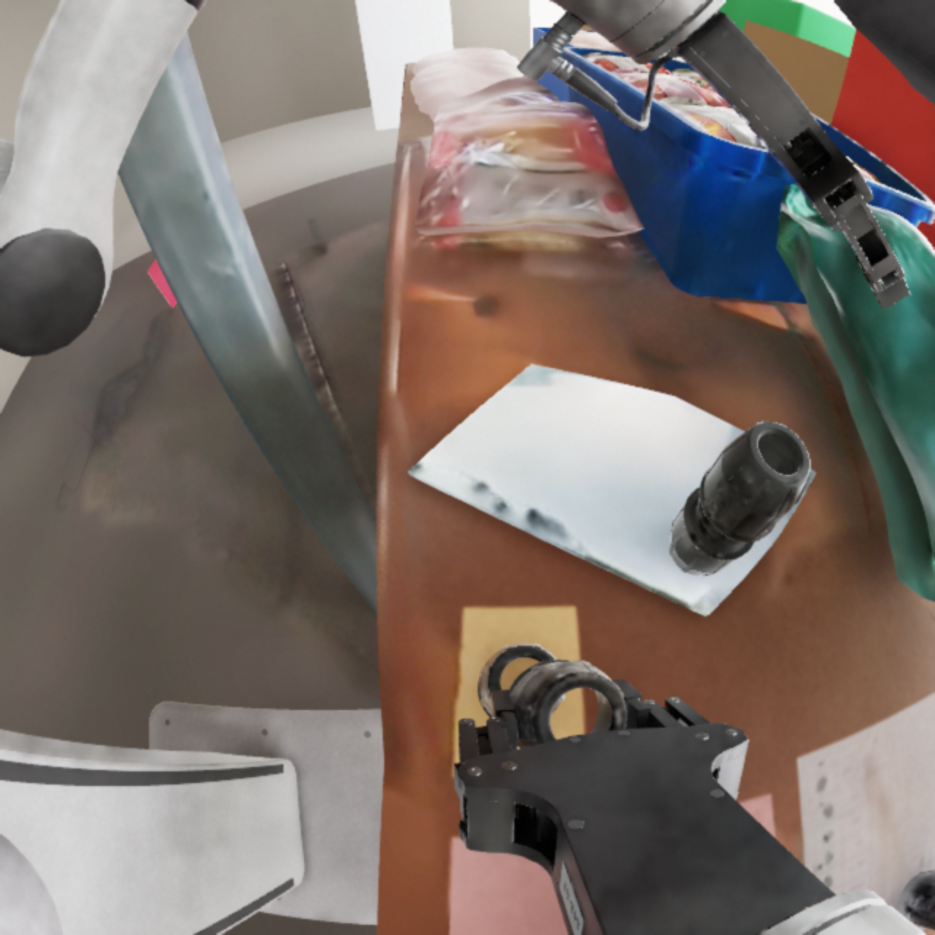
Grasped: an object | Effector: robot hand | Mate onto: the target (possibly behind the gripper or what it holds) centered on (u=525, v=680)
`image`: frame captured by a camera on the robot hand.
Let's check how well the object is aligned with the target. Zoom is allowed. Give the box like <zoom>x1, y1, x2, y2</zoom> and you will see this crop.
<zoom>430, 580, 660, 810</zoom>
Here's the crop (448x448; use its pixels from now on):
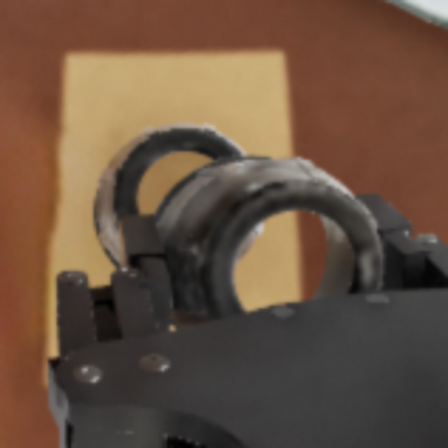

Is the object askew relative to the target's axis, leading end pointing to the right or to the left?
Left

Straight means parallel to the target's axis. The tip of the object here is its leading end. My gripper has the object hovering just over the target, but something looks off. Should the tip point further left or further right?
Further right.

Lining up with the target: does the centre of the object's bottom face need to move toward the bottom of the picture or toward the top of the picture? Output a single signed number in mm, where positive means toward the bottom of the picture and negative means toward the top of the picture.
-15

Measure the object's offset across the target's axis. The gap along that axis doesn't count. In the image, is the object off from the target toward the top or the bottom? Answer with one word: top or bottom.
bottom

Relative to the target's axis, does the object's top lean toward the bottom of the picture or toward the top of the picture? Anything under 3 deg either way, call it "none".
Down

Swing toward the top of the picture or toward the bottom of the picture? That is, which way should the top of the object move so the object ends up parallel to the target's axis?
Up
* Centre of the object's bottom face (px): [244, 254]
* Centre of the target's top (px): [185, 196]
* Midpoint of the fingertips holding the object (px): [256, 249]
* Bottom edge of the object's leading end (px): [245, 350]
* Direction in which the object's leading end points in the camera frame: [-0.03, 0.43, 0.90]
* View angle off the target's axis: 6.6 deg

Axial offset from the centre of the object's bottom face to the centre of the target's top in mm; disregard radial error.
Can't tell exactly from nearly end-on: probably 0 to 17 mm. A look from the side would help.
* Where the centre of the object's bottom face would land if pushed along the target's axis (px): [241, 254]
